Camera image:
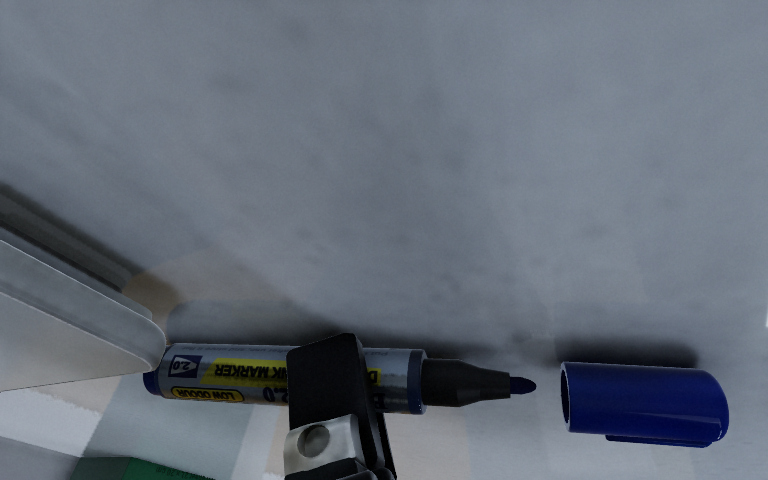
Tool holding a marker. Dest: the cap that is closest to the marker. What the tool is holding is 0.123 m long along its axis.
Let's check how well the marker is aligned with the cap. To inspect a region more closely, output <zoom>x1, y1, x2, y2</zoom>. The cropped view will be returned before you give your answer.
<zoom>400, 280, 590, 470</zoom>
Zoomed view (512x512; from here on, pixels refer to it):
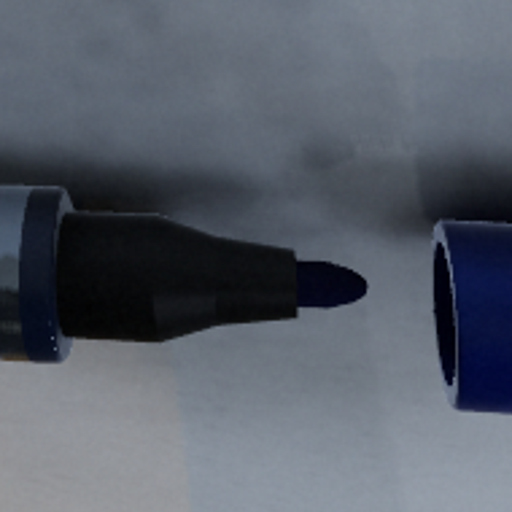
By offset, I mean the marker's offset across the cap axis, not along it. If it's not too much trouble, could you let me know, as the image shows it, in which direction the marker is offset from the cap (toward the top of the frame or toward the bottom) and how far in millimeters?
Toward the top of the frame, 2.1 mm
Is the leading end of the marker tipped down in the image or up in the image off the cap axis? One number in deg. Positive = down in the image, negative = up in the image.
-0.7
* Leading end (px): (368, 286)
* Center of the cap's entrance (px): (444, 312)
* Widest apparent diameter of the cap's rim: 146 px
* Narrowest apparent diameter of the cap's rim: 19 px
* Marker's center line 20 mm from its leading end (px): (168, 278)
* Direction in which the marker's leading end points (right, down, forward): [0.97, -0.04, -0.25]
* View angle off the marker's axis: 86.1°
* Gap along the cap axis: 7.0 mm
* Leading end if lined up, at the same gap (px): (369, 308)
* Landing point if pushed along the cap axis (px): (442, 290)
